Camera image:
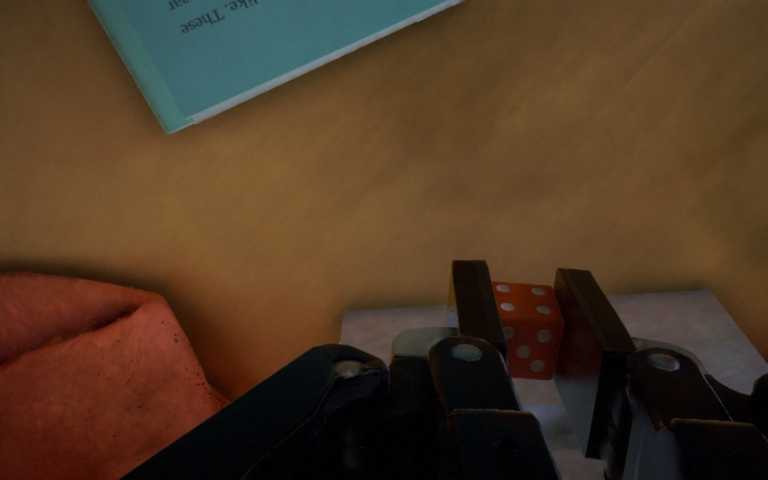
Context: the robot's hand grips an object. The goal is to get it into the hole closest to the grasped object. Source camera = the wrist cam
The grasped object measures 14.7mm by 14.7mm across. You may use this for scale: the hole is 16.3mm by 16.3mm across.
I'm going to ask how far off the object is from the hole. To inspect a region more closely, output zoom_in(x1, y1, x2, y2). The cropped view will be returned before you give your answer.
zoom_in(360, 190, 650, 480)
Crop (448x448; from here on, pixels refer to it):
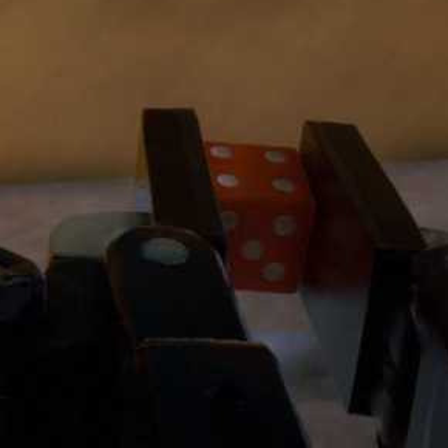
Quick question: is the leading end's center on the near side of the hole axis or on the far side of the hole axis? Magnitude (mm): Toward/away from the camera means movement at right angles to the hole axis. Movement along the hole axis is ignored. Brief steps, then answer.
Leading end at (235, 261), hole at (296, 365)
Gap along the axis ≈ 16.7 mm
Pushed straight in, it lands at (236, 361)
Its miss has a component of 1.7 px to the far side
Scale that way ≈ 4.34 px/mm
Offset = 1.7 / 4.34 = 0.4 mm
So: far side, 0.4 mm
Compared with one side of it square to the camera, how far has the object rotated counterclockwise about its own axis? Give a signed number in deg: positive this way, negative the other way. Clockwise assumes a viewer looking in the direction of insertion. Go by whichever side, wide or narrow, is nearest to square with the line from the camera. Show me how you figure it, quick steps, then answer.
Across its leading end, its midline runs from (182, 256) to (288, 265)
Square to the camera, that would run from (182, 249) to (289, 272)
So it's rolled about 13° counterclockwise
So: +13
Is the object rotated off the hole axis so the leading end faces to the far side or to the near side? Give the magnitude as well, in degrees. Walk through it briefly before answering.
If it were straight, the object would be seen about 58° from end-on
It's seen about 56° from end-on
Its rear end leans 58 - 56 = 2° to the near side, so its leading end points to the far side
So: far side, 2°
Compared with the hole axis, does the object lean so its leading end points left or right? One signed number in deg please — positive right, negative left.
-9
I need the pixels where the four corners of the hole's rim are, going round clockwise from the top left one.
(230, 334), (342, 328), (367, 399), (246, 405)
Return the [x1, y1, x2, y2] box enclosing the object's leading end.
[177, 227, 298, 297]
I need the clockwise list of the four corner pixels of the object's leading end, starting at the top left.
(177, 227), (280, 234), (298, 297), (187, 289)
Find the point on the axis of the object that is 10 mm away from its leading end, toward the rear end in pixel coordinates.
(247, 199)
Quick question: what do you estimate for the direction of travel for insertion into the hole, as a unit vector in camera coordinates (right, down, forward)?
[0.07, 0.91, 0.40]
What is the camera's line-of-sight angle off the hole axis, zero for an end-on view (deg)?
53°
